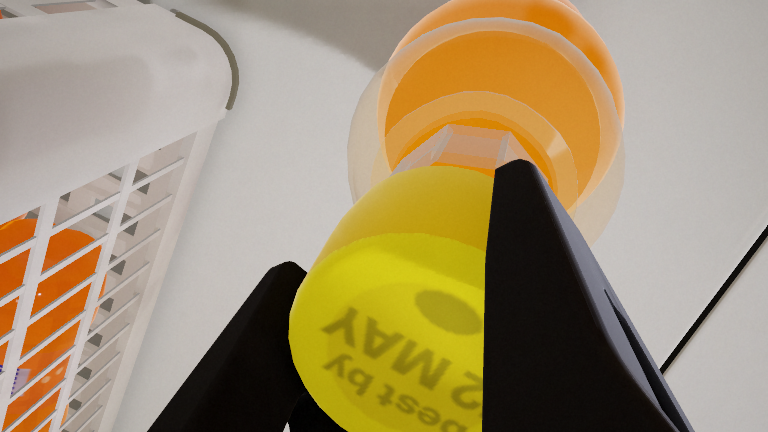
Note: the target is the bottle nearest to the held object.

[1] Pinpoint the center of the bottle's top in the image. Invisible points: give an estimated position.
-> [457, 235]
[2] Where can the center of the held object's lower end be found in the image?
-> [445, 270]
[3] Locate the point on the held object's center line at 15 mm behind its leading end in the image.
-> [423, 341]
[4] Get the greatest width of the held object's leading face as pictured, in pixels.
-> 227 px
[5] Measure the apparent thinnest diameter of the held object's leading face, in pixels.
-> 195 px
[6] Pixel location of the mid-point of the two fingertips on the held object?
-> [416, 246]
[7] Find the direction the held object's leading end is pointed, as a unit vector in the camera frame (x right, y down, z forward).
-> [0.23, -0.41, 0.88]
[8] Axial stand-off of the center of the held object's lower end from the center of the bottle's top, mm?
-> 5 mm
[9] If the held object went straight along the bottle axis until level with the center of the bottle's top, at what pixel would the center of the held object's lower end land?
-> [450, 255]
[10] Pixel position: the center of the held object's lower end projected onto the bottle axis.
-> [452, 250]
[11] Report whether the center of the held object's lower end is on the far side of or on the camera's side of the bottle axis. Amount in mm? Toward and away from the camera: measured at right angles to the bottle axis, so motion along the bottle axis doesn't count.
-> Far side, 3 mm
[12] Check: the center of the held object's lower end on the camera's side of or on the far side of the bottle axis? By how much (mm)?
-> Far side, 3 mm
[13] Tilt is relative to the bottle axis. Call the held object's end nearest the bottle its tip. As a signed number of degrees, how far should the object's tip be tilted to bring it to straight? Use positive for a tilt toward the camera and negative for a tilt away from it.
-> -5°
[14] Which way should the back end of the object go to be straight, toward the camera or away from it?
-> Toward the camera, by 5°.
